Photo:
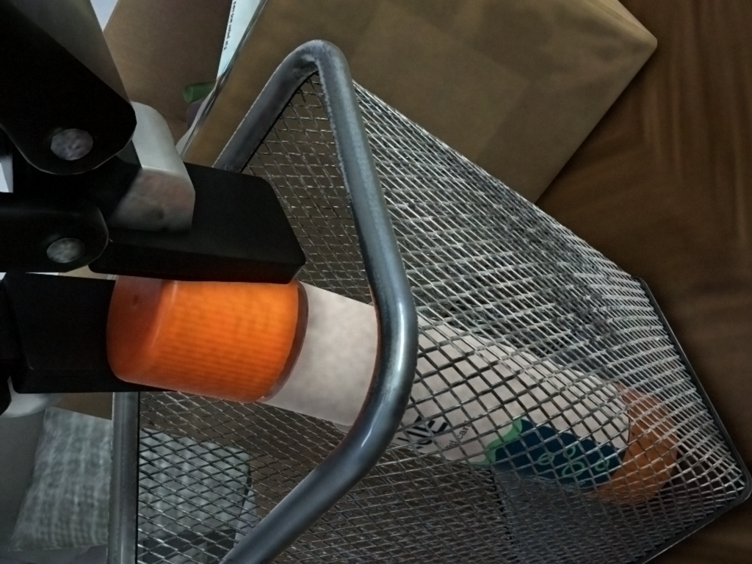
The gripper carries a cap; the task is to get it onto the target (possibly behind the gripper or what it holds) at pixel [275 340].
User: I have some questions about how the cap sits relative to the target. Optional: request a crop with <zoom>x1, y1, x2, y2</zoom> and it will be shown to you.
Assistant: <zoom>110, 230, 360, 480</zoom>
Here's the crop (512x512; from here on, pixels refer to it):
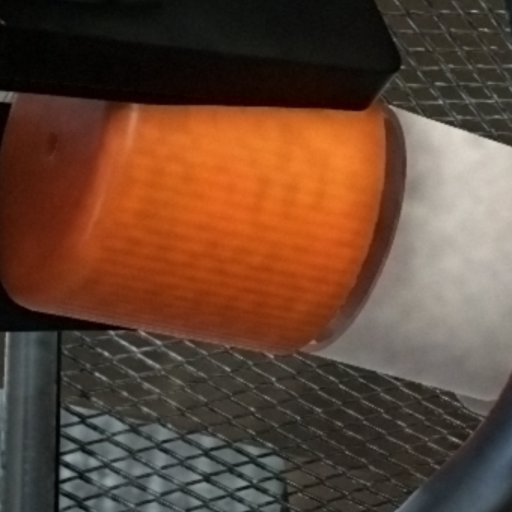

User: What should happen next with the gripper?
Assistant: Swing the cap's back end 3° up in the image and 4° farther from the camera, pivoting on its leading end. Move the cap 1 mm down in the image. Then slide it straight on.

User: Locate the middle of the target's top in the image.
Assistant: [338, 225]

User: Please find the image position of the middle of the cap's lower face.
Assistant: [305, 203]

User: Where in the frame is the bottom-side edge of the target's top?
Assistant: [299, 351]

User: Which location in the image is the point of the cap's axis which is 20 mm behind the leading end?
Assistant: [99, 156]

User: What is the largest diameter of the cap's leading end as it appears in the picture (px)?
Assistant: 306 px

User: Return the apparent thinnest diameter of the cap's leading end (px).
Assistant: 141 px

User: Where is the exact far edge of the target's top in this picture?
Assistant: [290, 210]

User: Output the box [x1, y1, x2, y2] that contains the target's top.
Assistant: [277, 102, 404, 353]

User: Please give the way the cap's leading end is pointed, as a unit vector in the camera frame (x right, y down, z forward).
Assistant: [0.80, 0.23, 0.56]

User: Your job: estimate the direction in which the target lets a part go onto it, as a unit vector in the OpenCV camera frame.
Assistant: [0.82, 0.29, 0.49]

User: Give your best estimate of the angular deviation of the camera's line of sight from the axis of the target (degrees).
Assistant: 66°

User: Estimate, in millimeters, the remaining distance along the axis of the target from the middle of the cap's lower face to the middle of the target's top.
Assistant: 4 mm

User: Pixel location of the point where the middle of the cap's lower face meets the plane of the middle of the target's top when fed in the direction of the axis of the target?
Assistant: [342, 214]
